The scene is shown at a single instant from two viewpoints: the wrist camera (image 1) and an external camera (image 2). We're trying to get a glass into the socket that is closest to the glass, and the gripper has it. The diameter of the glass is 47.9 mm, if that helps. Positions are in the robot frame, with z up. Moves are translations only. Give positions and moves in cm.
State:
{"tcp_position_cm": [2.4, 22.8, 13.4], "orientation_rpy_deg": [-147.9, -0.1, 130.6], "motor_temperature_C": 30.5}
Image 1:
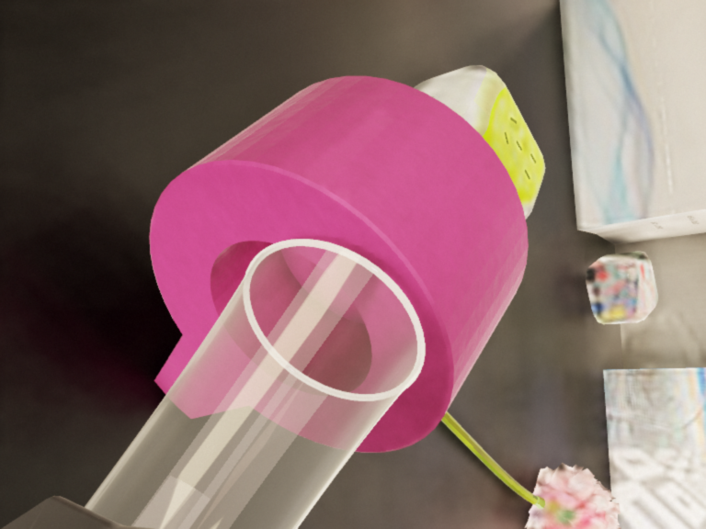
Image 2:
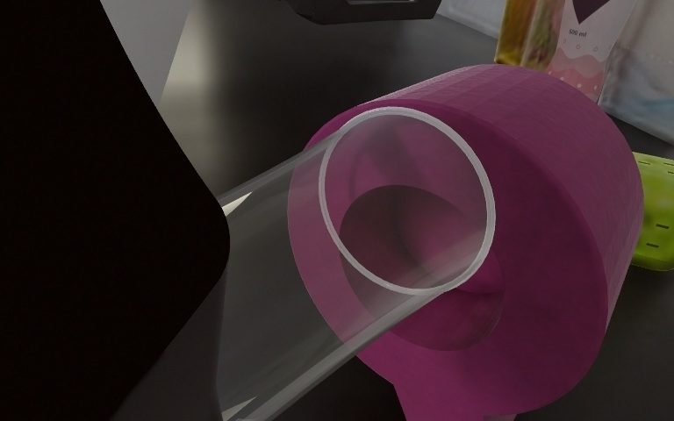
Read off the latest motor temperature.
30.5 C
